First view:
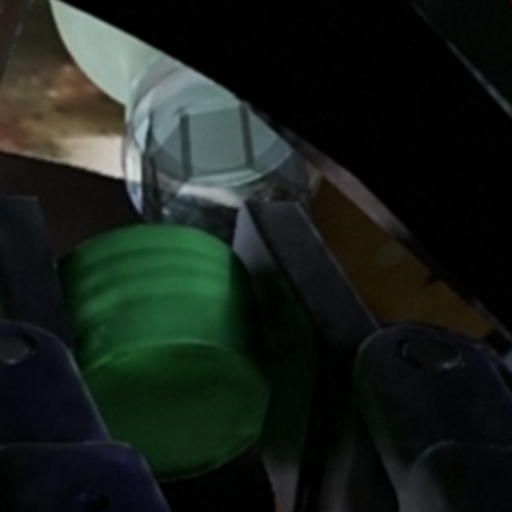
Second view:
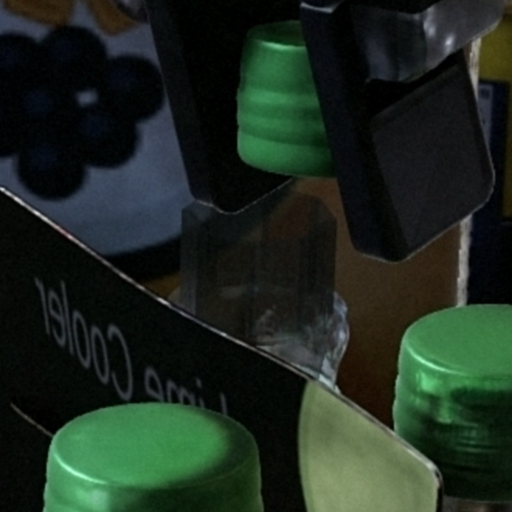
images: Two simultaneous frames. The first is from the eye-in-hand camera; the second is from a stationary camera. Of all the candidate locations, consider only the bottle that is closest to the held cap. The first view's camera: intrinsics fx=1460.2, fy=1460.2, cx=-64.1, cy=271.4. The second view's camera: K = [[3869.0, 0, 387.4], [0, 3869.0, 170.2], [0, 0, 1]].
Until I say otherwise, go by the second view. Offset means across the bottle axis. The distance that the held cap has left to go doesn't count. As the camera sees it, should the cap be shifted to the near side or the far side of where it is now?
the far side
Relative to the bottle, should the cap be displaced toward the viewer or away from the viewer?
Away from the viewer
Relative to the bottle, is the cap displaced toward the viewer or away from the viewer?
Toward the viewer
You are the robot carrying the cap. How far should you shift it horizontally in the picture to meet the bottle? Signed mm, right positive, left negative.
-10 mm
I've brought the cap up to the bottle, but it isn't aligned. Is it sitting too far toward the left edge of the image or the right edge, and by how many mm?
The right edge, 10 mm
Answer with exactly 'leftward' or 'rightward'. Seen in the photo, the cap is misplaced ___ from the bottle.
rightward
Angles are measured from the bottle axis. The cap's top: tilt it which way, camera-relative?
Toward the camera.
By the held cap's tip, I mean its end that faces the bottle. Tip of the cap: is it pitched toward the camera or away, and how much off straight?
Toward, 11°
